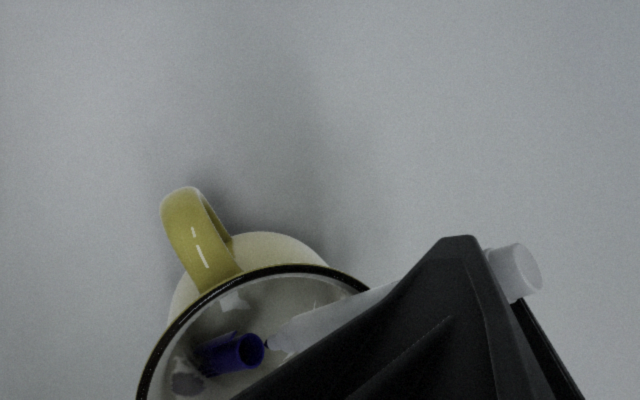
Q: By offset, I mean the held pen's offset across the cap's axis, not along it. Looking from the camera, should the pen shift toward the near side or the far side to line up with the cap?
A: Near side

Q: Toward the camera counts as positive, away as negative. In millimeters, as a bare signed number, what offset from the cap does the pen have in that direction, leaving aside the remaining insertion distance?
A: -4.3

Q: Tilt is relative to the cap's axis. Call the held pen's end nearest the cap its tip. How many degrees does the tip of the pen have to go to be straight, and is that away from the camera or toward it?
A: 5°, toward the camera

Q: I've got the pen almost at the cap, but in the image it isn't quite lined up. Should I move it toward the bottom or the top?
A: bottom
